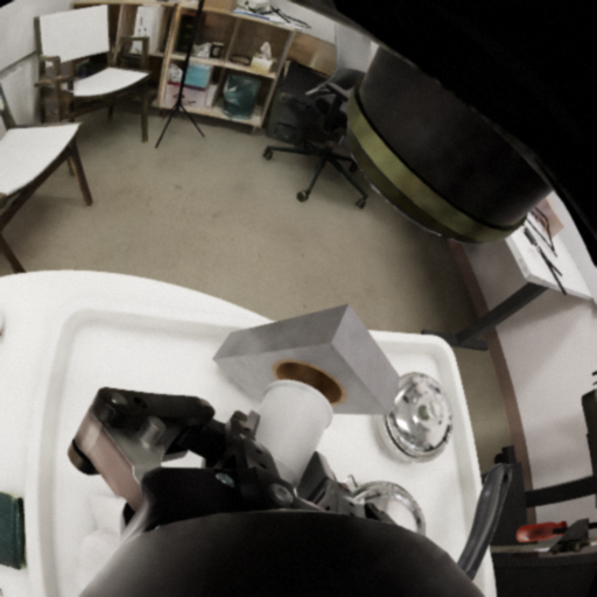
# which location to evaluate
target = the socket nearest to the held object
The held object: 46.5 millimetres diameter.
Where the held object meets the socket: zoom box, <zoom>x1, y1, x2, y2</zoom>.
<zoom>270, 330, 420, 480</zoom>
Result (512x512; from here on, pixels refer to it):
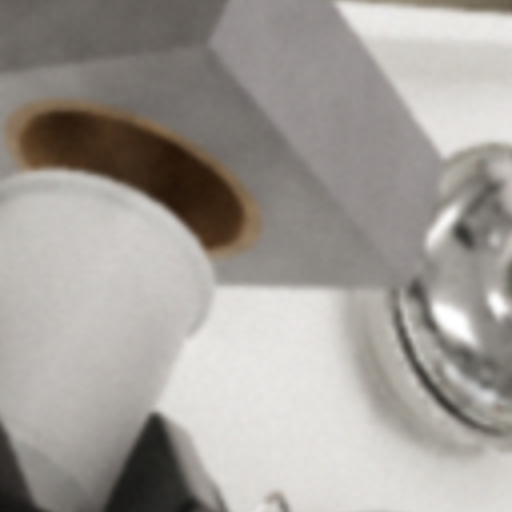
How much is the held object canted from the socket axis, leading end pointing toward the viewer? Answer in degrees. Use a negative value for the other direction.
-17
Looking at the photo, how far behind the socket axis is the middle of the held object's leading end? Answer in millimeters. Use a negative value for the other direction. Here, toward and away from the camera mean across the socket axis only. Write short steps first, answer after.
Leading end at [93, 262], socket at [129, 185]
Gap along the axis ≈ 19.1 mm
Pushed straight in, it lands at [133, 180]
Its miss has a component of 6.4 px toward the viewer
Scale that way ≈ 2.23 px/mm
Offset = 6.4 / 2.23 = 2.9 mm
=> -2.9
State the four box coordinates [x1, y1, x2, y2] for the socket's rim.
[19, 110, 245, 250]
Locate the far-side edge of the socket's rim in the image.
[108, 228]
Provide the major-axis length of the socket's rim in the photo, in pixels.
244 px
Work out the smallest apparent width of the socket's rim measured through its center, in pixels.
105 px
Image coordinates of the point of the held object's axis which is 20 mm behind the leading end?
[53, 340]
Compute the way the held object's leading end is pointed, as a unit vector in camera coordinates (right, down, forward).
[0.34, -0.44, 0.83]
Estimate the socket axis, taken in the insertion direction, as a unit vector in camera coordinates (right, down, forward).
[0.40, -0.66, 0.63]
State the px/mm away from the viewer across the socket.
2.2
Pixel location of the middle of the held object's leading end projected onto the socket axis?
[90, 266]
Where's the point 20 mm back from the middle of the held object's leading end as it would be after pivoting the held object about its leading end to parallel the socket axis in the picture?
[47, 353]
